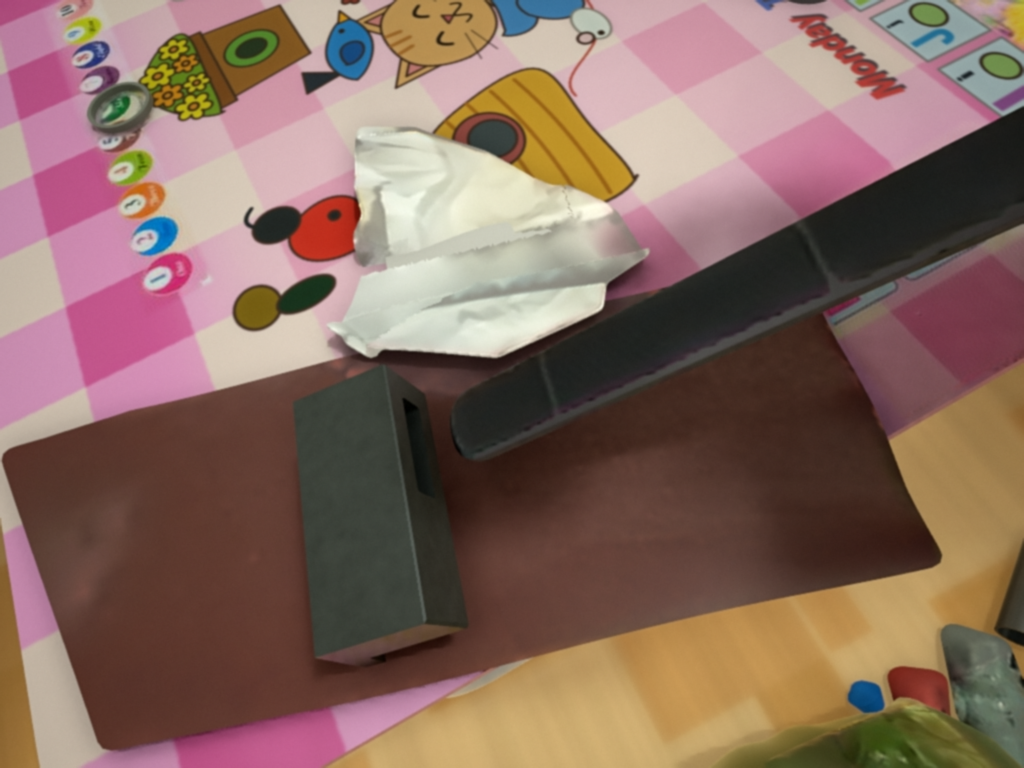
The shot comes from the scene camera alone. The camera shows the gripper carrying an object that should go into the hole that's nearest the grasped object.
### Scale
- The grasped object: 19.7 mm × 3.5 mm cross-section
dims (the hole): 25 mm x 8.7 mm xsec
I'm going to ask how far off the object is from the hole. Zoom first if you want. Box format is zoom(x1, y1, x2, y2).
zoom(350, 230, 770, 650)
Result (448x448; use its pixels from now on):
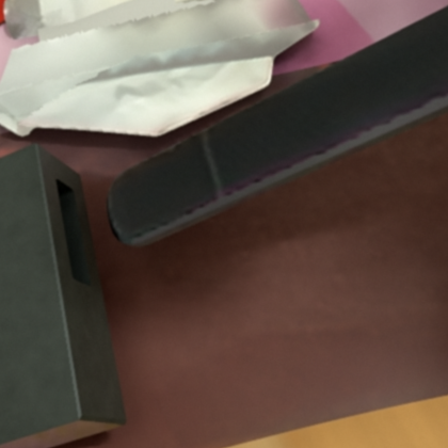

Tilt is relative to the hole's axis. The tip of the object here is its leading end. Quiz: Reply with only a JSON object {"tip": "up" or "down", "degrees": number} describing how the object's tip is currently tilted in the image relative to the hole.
{"tip": "down", "degrees": 4}

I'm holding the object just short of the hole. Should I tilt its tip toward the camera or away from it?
Toward the camera.

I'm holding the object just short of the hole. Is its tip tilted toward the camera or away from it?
Away from the camera.

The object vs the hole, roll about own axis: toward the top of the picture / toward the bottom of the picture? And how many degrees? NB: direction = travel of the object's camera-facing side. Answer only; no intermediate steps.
down, 1°

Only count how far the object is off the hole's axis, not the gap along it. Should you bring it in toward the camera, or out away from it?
In toward the camera

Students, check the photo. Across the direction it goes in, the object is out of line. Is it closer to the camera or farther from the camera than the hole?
Farther

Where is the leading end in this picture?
[111, 217]

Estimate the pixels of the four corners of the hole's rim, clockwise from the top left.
[55, 177], [73, 189], [91, 287], [72, 278]

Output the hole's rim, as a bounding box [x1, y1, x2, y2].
[55, 177, 91, 287]

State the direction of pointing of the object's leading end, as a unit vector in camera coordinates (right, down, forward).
[-0.79, 0.39, 0.47]

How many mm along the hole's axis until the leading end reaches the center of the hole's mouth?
4.0 mm
